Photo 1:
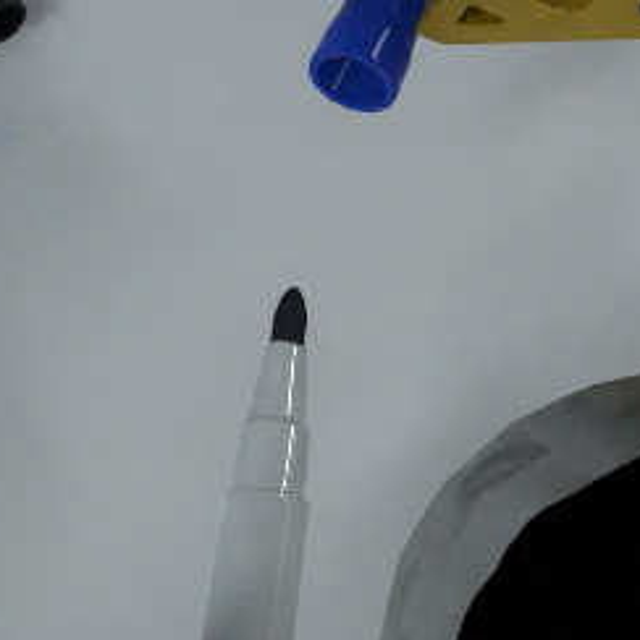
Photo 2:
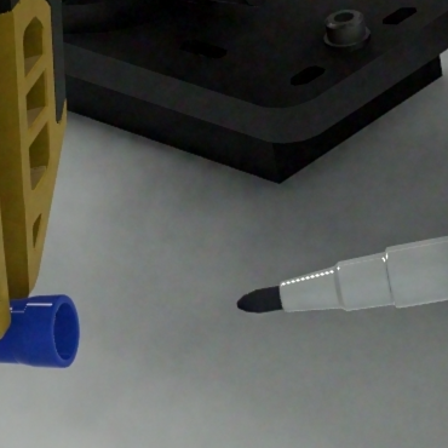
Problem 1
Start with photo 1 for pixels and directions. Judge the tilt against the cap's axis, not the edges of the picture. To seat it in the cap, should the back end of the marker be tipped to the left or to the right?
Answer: left
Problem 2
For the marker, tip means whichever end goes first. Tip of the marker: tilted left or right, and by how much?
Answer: Left by 15°
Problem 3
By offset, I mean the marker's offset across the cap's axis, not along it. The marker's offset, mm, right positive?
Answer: 4.6 mm
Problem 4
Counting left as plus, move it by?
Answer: 4.6 mm
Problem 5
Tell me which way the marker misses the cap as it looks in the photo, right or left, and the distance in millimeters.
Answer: Right, 4.6 millimeters
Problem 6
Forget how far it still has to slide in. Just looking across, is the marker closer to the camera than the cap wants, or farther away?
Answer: closer
